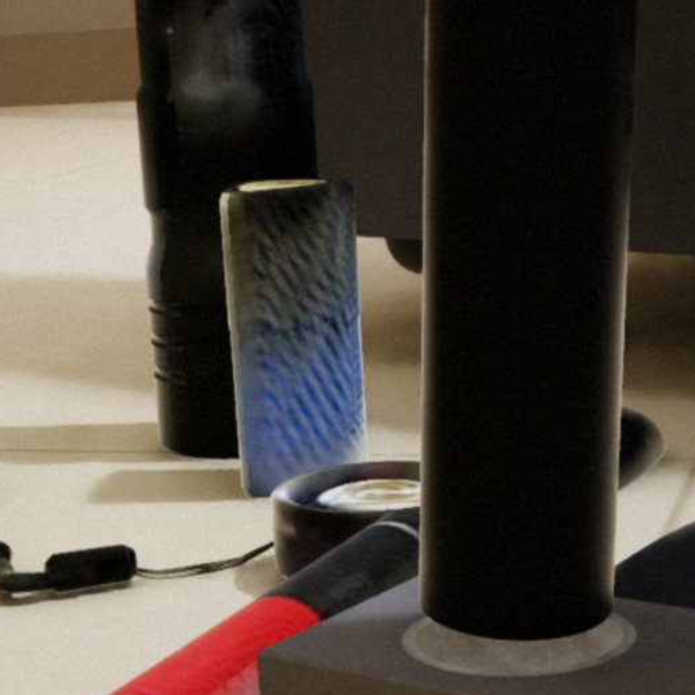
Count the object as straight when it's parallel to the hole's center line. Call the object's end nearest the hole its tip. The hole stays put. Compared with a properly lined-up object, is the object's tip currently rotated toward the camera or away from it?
The tip is rotated 3° away from the camera.

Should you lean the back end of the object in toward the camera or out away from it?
away

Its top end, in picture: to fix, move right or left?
left

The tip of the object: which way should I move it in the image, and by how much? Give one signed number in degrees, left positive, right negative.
-4°
